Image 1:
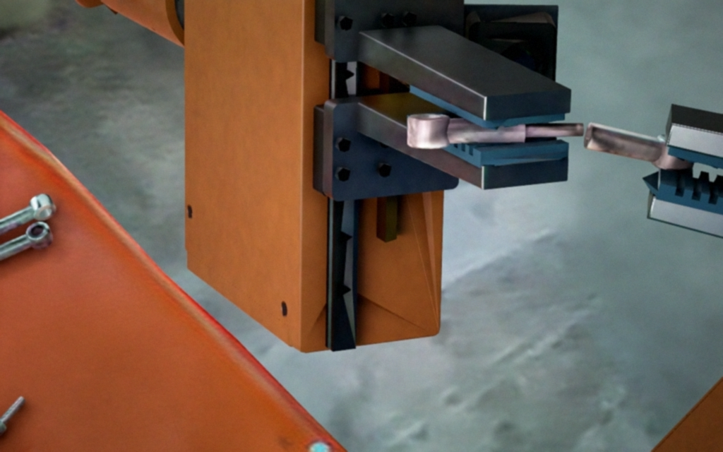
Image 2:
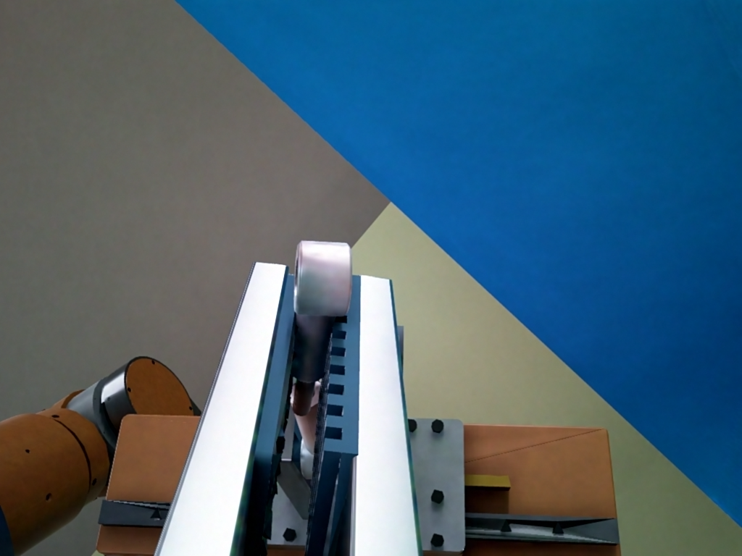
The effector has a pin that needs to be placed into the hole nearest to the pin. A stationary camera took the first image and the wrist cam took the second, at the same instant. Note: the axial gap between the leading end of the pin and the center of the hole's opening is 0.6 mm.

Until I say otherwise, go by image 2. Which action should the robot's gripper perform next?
Swing the pin's rear end 11° left and 4° farther from the camera, pivoting on its leading end. Move the pin 1.5 mm right and 3.4 mm farther from the camera. Then push it straight in.
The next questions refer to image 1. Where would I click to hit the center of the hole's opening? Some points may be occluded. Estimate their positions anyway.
(588, 135)
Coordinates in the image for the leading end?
(584, 129)
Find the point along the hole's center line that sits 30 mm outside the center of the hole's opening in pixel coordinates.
(468, 113)
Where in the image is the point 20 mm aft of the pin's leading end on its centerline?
(502, 130)
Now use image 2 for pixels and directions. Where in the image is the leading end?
(301, 409)
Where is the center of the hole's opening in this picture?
(306, 393)
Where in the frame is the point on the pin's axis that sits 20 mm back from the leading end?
(310, 348)
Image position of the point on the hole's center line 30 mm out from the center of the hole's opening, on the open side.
(283, 290)
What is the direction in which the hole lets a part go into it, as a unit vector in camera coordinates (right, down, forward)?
[0.04, 0.64, 0.76]
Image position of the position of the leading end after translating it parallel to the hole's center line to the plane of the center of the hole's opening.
(301, 410)
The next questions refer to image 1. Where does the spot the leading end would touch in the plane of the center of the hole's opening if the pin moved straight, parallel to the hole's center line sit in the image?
(586, 130)
